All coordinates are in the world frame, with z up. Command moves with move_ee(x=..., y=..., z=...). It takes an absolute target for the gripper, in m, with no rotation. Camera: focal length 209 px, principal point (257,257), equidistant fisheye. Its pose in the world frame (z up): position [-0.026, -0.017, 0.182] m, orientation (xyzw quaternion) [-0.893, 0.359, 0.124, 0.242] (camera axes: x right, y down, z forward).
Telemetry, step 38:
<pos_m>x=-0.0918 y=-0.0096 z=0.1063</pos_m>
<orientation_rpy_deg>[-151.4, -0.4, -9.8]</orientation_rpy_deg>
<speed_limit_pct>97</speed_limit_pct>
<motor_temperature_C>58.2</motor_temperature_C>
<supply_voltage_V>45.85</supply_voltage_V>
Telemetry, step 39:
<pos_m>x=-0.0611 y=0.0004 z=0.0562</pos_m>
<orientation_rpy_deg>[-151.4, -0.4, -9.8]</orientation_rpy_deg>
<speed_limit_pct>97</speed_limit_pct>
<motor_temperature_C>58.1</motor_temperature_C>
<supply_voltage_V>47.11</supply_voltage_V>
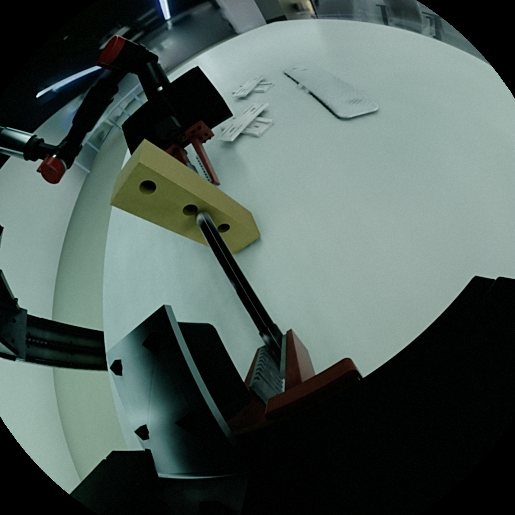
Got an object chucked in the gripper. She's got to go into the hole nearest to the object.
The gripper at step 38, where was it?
x=-0.0918 y=-0.0096 z=0.1063

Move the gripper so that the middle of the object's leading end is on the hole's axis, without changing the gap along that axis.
move_ee(x=-0.0650, y=0.0018, z=0.0645)
